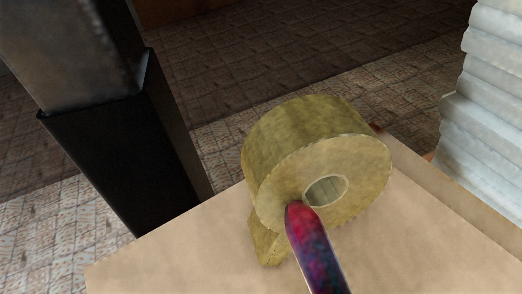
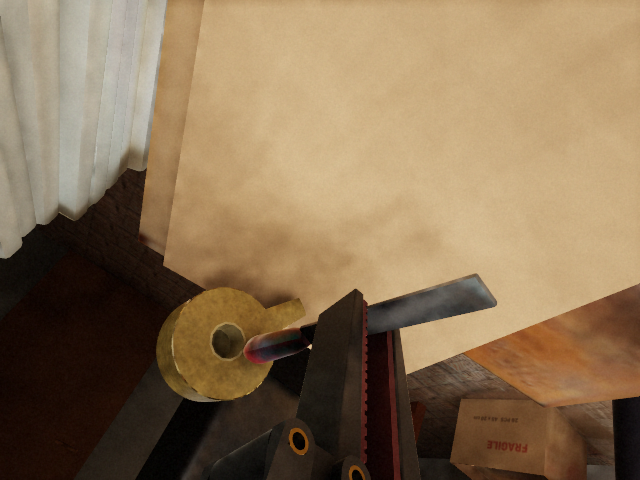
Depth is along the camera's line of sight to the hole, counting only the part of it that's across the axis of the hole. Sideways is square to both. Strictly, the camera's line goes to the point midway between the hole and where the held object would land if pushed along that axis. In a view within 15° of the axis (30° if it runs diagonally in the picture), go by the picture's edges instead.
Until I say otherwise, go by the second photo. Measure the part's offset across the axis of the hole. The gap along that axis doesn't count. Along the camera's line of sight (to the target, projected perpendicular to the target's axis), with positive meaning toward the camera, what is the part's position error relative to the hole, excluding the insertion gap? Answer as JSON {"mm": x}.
{"mm": -12.1}
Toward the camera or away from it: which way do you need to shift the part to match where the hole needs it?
Toward
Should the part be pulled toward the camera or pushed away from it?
pulled
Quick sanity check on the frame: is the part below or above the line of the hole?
Below
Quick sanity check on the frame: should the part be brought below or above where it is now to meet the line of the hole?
Above
